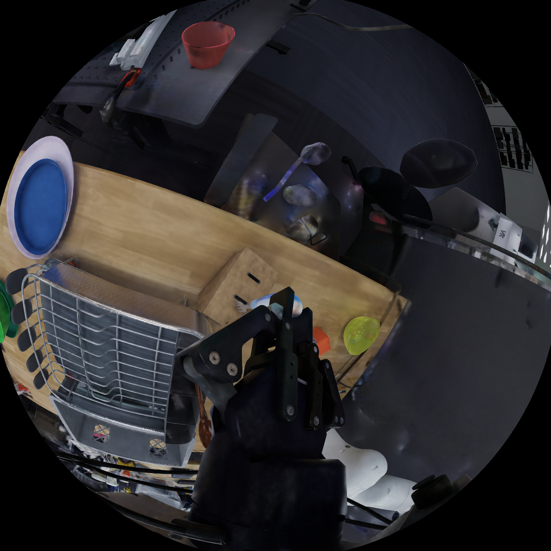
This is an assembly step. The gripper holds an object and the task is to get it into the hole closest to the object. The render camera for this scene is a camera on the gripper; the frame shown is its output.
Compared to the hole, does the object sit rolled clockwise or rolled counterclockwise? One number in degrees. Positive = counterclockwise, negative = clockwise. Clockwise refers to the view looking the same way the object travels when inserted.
-27
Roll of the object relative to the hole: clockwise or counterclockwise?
clockwise
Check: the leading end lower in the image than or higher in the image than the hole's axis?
lower
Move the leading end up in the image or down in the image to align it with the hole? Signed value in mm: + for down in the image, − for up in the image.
-9.3
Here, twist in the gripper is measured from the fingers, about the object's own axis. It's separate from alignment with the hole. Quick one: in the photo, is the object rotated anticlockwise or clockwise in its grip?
It's rotated clockwise in its grip.
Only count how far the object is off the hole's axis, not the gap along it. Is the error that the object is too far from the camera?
No
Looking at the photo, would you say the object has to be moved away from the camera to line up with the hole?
Yes
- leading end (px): (236, 306)
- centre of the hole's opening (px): (240, 300)
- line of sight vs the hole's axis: 22°
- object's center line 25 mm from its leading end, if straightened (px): (242, 306)
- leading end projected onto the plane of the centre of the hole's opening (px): (236, 306)
